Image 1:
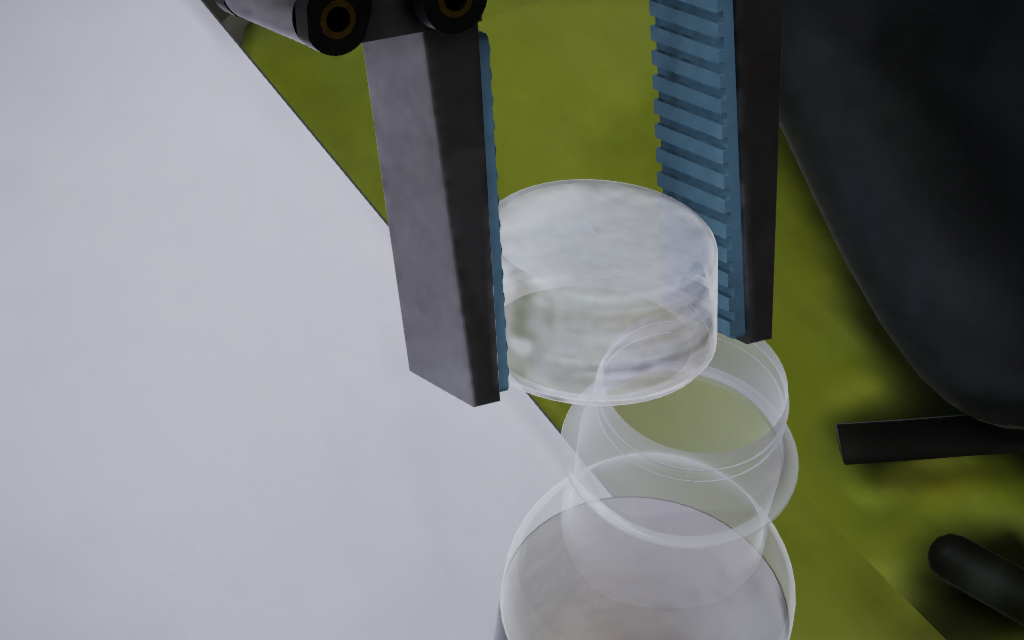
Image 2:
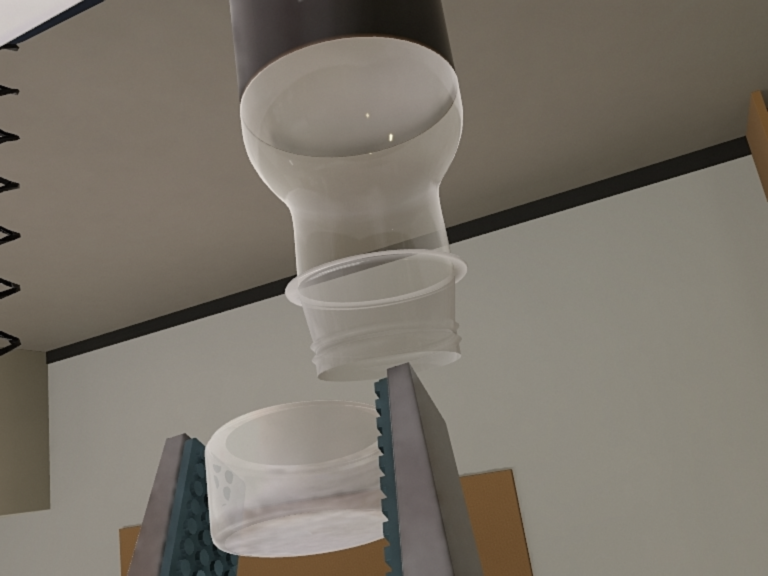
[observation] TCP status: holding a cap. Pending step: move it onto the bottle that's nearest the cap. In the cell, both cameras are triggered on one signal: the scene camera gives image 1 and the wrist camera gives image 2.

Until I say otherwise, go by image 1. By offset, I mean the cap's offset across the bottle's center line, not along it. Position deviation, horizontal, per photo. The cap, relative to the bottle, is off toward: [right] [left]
Left
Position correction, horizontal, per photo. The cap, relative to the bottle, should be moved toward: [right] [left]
Right
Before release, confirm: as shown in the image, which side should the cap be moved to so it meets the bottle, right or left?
Right
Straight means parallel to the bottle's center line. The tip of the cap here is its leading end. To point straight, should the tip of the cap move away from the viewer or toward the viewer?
away
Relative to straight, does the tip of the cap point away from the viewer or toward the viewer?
toward
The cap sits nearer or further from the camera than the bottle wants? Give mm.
Nearer, 7 mm.
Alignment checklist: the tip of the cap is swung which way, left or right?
right
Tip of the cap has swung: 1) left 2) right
2
